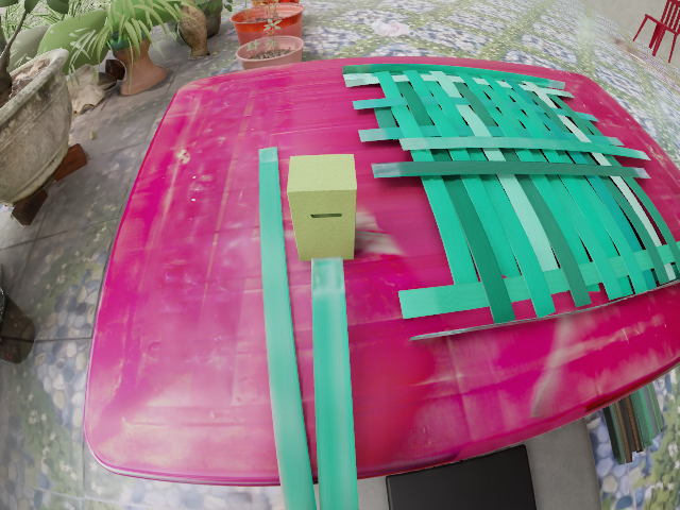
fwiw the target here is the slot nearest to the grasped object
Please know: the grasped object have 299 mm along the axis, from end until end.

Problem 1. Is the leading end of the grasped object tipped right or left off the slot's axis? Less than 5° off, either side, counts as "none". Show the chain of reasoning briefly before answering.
Leading end at (326, 256)
50 mm back along its center line: (330, 356)
If it were straight, that would be at (329, 354)
The difference has a component of 1.5 px right
At about 2.34 px/mm, that's 1.5 / 2.34 = 0.6 mm
Its back end leans asin(0.6 / 50) = 1° that way, so its leading end points left
So: none

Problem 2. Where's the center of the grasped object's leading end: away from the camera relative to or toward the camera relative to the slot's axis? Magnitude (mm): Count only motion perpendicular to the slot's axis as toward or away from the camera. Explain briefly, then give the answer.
Leading end at (326, 256), slot at (327, 215)
Gap along the axis ≈ 21.3 mm
Pushed straight in, it lands at (326, 223)
Its miss has a component of 8.0 px away from the camera
Scale that way ≈ 1.24 px/mm
Offset = 8.0 / 1.24 = 6.5 mm
So: Away, 6.5 mm

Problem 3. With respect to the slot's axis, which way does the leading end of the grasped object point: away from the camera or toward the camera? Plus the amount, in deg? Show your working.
Leading end at (326, 256)
50 mm back along its center line: (330, 356)
If it were straight, that would be at (329, 354)
The difference has a component of 2.5 px away from the camera
At about 0.7 px/mm, that's 2.5 / 0.7 = 3.6 mm
Its back end leans asin(3.6 / 50) = 4° that way, so its leading end points toward the camera
So: Toward, 4°
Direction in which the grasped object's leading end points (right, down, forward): [-0.05, -0.86, 0.51]
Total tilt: 4°
